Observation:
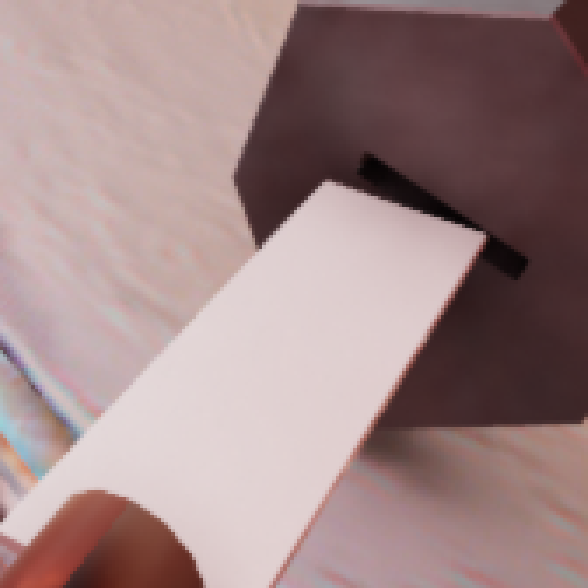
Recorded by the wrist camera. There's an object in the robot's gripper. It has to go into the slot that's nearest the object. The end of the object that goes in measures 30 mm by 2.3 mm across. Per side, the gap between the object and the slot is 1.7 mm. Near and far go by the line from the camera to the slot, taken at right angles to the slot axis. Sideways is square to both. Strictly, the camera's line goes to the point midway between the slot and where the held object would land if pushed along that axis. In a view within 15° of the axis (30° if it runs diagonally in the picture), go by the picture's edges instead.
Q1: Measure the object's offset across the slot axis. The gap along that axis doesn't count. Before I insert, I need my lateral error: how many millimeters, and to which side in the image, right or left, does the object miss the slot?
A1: 5 mm, left
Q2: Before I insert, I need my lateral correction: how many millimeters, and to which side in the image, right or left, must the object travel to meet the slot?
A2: 5 mm, right
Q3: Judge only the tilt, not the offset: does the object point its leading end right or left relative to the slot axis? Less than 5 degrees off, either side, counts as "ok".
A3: ok
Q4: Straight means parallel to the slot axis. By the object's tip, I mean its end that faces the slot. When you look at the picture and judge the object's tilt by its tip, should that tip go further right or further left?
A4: The tip should go further right.
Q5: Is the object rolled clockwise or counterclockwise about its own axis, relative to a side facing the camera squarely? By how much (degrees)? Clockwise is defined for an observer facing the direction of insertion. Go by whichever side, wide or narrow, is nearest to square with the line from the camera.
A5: counterclockwise, 22 degrees
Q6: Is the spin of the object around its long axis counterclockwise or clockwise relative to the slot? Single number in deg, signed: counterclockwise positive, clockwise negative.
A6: 15
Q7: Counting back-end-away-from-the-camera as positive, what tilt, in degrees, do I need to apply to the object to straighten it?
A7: 7 degrees
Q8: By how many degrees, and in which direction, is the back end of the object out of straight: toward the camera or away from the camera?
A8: 7°, toward the camera
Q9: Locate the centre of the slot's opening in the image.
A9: (439, 214)
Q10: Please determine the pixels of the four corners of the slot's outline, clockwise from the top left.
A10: (365, 150), (530, 259), (516, 281), (355, 172)
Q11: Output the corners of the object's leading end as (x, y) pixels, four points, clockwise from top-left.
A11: (325, 179), (488, 234), (485, 244), (323, 189)
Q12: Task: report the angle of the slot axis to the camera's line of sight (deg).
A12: 41 degrees
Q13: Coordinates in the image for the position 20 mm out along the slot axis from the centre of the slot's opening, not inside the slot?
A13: (387, 275)
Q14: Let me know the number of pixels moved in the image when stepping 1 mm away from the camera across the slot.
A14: 4.4
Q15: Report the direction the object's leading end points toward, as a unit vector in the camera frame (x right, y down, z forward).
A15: [0.49, -0.36, 0.79]
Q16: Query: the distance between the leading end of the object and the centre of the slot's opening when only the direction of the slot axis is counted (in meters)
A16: 0.003 m
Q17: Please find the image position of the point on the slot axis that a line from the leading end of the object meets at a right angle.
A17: (432, 223)
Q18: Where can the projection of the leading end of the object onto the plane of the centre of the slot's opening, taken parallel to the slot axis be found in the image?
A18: (411, 202)
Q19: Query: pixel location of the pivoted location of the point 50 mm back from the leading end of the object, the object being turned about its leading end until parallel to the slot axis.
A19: (246, 381)
